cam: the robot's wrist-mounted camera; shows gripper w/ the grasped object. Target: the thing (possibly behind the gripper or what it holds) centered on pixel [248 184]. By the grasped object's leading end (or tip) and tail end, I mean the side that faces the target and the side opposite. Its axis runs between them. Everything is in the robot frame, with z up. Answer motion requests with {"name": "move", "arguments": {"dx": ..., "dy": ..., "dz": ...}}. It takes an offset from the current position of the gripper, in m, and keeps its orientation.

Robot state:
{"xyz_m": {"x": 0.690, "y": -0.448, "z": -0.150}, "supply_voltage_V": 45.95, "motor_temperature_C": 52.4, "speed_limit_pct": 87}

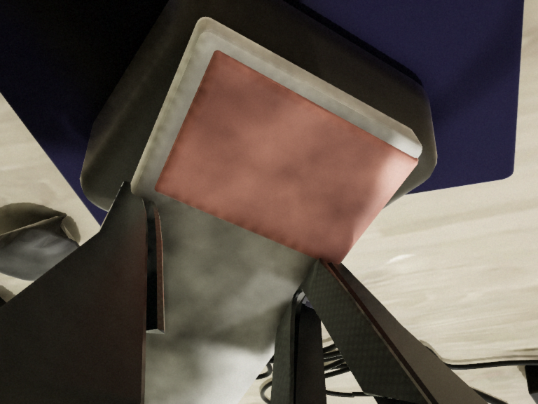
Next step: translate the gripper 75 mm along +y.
{"name": "move", "arguments": {"dx": 0.000, "dy": 0.075, "dz": 0.000}}
